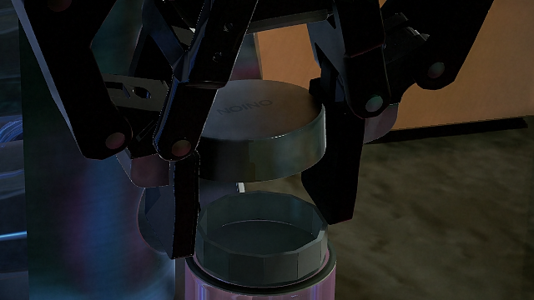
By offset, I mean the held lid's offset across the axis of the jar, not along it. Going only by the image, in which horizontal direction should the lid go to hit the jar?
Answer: Rightward
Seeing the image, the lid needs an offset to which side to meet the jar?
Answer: The right
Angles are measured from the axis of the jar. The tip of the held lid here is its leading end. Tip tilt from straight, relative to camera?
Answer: 4° toward the camera.
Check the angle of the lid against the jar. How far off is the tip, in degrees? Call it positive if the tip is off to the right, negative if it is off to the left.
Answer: +4°
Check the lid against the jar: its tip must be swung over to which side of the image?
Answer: Left
